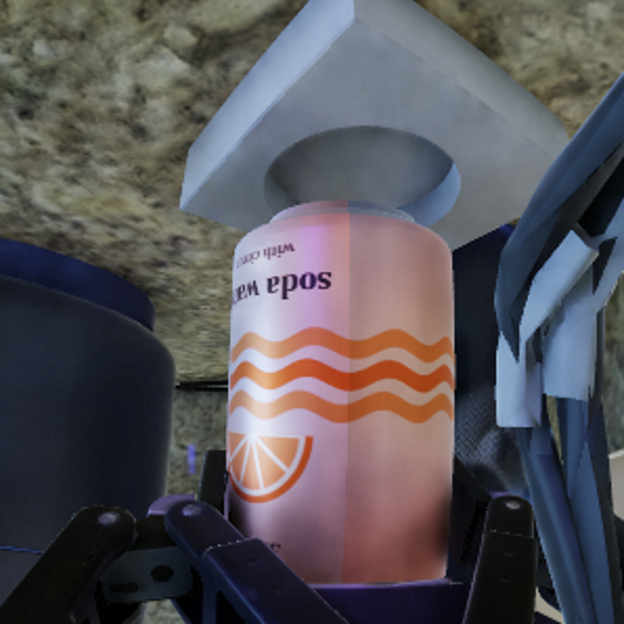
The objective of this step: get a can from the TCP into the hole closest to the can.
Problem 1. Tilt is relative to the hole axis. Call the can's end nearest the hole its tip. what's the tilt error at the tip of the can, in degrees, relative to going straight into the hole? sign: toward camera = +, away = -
+13°
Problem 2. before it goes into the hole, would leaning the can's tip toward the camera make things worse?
yes
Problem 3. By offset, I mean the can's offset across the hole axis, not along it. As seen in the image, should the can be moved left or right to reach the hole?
Right
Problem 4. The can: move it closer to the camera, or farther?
Farther
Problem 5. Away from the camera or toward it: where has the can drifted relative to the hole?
Toward it
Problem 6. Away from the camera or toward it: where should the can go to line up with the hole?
Away from it
